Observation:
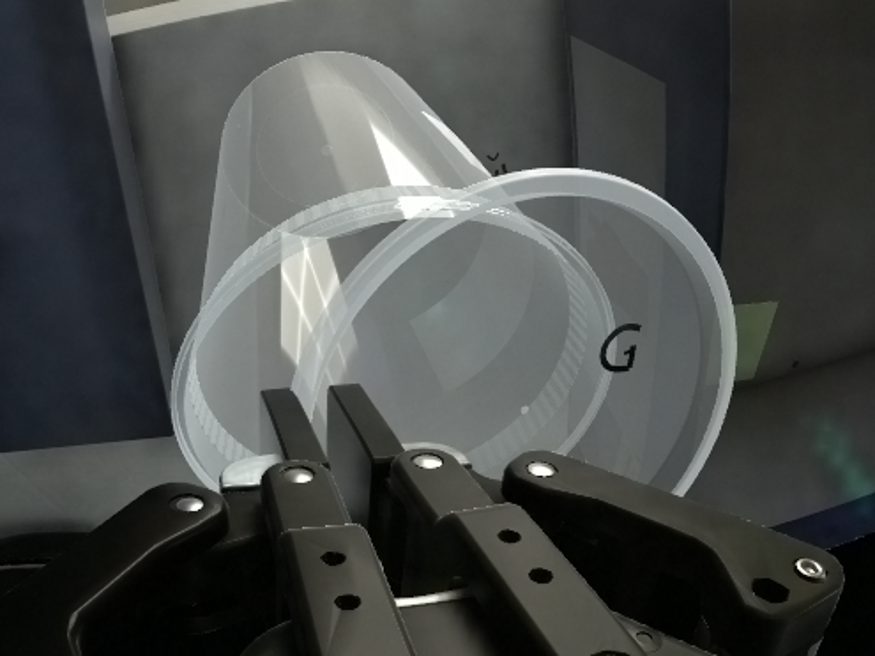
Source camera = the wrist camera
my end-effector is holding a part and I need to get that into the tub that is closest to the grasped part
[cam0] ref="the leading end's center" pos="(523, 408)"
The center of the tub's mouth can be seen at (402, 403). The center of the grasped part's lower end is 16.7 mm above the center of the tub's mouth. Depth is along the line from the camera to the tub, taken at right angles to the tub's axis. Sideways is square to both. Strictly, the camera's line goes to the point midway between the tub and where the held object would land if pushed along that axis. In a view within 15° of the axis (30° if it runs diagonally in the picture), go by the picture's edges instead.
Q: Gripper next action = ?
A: Tilt the part's tail end 9 degrees left and 13 degrees farther from the camera, pivoting on its leading end. Shift the part 28.1 mm left and 1.6 mm farther from the camera. Then guide it straight in.
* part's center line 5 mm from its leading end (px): (532, 419)
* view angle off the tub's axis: 47 degrees
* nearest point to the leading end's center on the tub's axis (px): (415, 452)
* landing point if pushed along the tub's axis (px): (503, 361)
